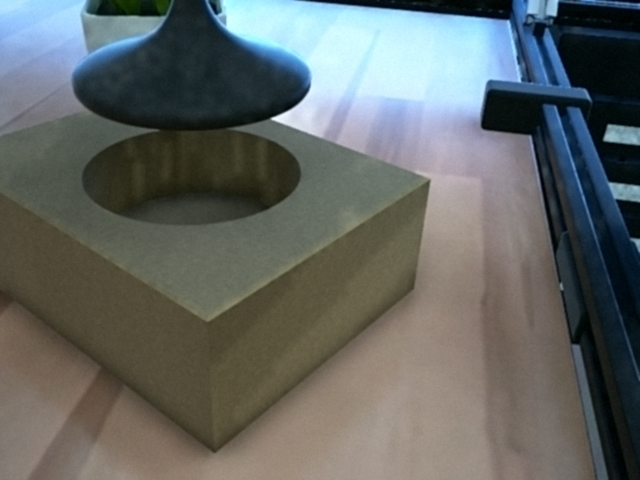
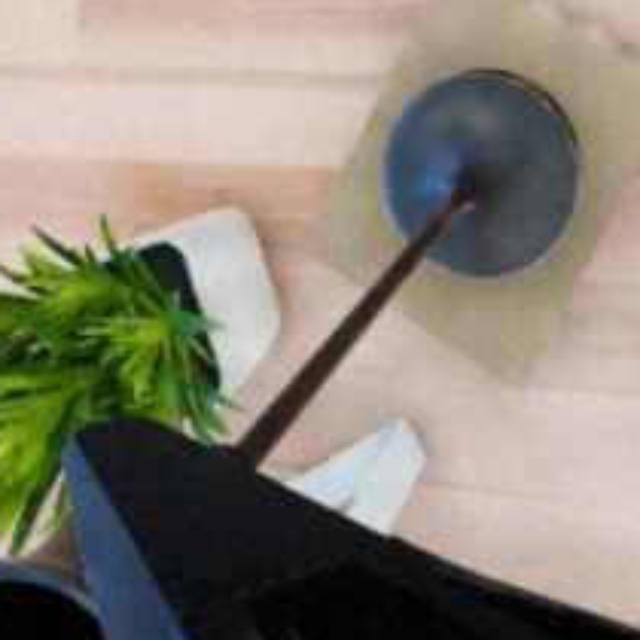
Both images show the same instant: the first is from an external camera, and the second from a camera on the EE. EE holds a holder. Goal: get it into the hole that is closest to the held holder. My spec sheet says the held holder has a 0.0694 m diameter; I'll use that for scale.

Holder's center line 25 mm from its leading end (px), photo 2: (464, 192)

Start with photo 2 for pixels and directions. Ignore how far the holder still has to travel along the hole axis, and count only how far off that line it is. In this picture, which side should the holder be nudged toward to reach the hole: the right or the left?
It should be nudged toward the left.

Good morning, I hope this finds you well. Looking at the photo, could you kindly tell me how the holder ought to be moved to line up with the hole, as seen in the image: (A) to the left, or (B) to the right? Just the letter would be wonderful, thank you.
A
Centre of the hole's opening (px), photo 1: (194, 169)
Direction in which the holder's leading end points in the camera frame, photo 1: [-0.04, 0.83, 0.55]
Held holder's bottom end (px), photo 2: (480, 172)
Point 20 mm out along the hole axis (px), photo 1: (190, 112)

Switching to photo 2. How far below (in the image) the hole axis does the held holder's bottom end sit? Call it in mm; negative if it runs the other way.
-3

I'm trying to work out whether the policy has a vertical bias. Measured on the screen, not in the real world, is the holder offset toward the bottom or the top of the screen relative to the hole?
Top
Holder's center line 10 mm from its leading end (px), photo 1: (193, 50)

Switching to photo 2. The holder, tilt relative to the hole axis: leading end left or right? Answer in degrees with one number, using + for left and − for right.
1
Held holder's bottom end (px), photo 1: (195, 83)
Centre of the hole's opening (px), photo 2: (489, 161)
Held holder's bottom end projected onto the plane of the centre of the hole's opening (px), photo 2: (498, 153)
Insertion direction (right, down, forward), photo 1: [-0.05, 0.84, 0.54]
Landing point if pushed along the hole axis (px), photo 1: (200, 175)
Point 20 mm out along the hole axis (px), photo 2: (477, 174)

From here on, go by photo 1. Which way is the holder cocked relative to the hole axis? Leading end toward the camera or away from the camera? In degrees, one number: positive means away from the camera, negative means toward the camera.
1

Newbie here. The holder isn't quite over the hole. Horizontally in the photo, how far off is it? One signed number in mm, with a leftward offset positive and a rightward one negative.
-2 mm

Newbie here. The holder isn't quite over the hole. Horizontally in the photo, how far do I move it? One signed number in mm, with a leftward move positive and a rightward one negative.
+2 mm
